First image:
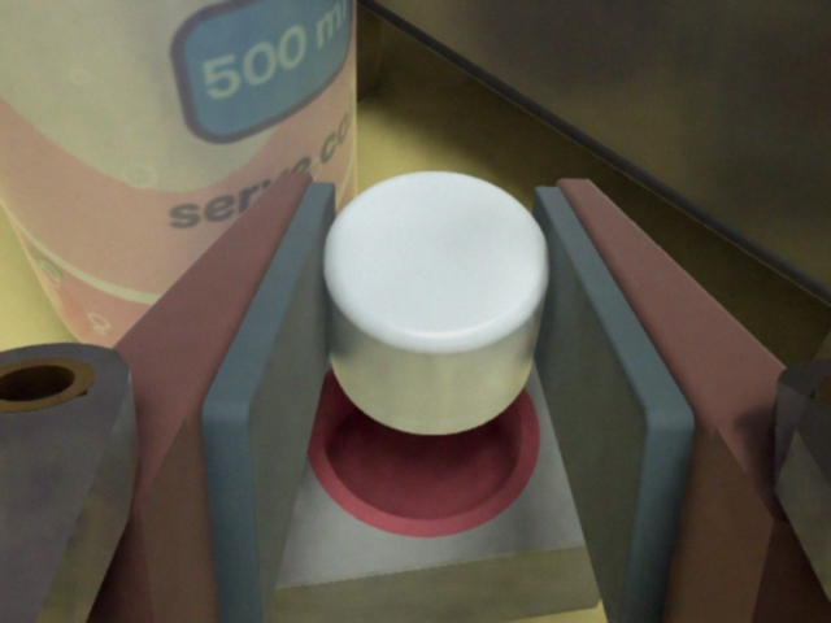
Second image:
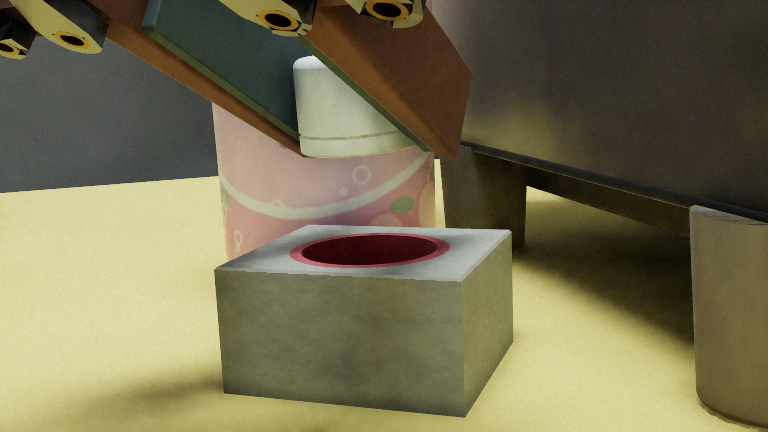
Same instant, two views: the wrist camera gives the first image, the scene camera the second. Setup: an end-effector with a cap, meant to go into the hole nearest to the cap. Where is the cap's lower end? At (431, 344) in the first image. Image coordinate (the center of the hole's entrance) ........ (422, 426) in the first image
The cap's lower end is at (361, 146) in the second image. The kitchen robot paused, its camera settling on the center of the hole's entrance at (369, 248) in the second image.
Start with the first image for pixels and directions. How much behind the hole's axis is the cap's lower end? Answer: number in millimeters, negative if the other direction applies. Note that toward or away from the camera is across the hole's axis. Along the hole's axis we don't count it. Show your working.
The first image: lower end at (431, 344), hole at (422, 426)
The second image: lower end at (361, 146), hole at (369, 248)
Let g be the gap along the axis, d the offset away from the first image's camera, and s the offset to the right in the first image
s ≈ 0.3 mm
In the first image it looks 10.6 mm out along the axis: 0.52 g + 0.85 d = 10.6
In the second image it looks 22.4 mm out along the axis: 0.98 g + 0.18 d - 0.12 s = 22.4
Solving: g = 23.2 mm, d = -1.7 mm
So: -1.7

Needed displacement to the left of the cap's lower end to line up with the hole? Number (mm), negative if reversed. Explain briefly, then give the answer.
Lower end at (431, 344), hole at (422, 426)
Gap along the axis ≈ 23.3 mm
Pushed straight in, it lands at (423, 436)
Its miss has a component of 2.1 px to the right
Scale that way ≈ 6.55 px/mm
Offset = 2.1 / 6.55 = 0.3 mm
So: 0.3

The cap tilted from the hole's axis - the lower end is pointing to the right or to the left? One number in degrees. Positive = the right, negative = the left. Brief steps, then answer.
Lower end at (431, 344)
20 mm back along its center line: (436, 248)
If it were straight, that would be at (440, 238)
The difference has a component of 2.6 px to the left
At about 8.95 px/mm, that's 2.6 / 8.95 = 0.3 mm
Its upper end leans asin(0.3 / 20) = 1° that way, so its lower end points to the right
So: 1

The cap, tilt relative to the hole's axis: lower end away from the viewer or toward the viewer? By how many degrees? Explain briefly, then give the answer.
If it were straight, the cap would be seen about 37° from end-on
It's seen about 32° from end-on
Its upper end leans 37 - 32 = 5° toward the viewer, so its lower end points away from the viewer
So: 5° away
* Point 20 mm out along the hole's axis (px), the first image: (428, 349)
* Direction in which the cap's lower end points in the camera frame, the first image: [-0.01, 0.57, 0.82]
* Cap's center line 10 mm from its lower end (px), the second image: (356, 100)
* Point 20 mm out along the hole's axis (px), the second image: (365, 160)
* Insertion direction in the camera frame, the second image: [0.04, 0.98, 0.18]
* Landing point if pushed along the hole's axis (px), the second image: (366, 250)

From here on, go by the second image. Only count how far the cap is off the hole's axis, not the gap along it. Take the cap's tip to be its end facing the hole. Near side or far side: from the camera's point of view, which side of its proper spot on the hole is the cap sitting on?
Near side

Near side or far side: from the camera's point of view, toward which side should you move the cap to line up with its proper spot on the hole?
Far side
